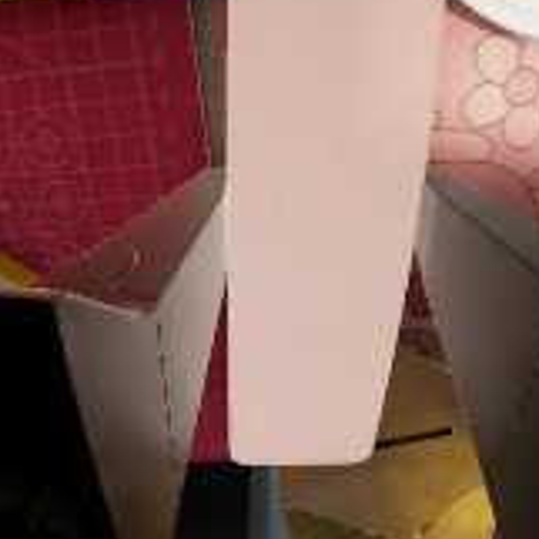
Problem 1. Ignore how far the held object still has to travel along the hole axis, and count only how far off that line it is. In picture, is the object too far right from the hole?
No
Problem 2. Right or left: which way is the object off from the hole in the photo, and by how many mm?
Left, 21.9 mm
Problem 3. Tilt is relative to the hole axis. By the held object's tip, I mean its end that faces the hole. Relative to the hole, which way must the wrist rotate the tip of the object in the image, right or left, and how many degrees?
Right, 11 degrees
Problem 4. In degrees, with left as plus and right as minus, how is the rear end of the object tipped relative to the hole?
-11°
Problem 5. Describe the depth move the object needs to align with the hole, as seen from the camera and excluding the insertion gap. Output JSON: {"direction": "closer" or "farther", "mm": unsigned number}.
{"direction": "farther", "mm": 3.9}
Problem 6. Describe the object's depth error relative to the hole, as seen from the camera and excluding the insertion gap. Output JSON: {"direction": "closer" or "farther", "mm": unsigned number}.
{"direction": "closer", "mm": 3.9}
